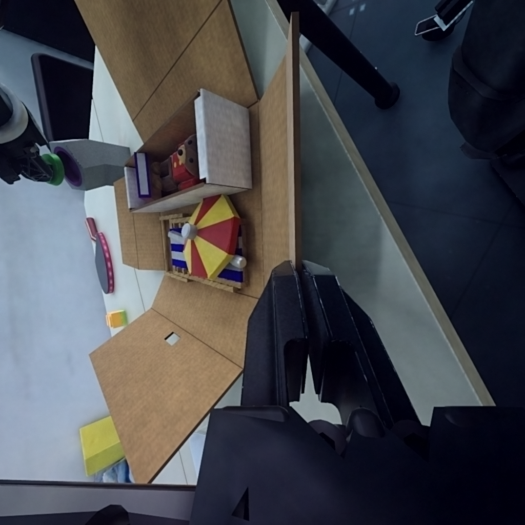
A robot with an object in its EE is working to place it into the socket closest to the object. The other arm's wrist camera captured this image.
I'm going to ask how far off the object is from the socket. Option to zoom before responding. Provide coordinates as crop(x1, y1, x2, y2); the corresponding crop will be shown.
crop(20, 120, 120, 220)
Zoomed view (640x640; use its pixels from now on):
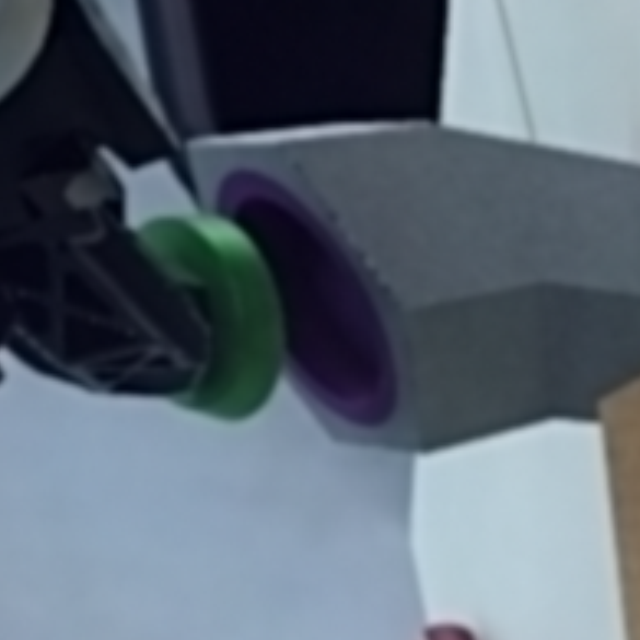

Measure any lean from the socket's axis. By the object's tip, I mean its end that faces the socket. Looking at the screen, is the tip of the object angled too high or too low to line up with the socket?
Too low

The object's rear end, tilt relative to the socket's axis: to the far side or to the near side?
near side

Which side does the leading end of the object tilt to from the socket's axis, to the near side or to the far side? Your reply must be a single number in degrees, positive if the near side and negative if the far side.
-11

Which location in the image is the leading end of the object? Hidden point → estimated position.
(218, 320)

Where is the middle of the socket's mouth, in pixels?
(307, 303)

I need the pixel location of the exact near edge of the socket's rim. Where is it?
(355, 294)

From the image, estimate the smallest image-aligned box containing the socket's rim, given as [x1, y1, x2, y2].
[234, 196, 379, 403]

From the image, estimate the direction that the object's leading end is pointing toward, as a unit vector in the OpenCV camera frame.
[0.31, -0.20, 0.93]

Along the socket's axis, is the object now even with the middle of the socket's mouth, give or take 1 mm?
no

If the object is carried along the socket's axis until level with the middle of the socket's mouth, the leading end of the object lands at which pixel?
(301, 304)
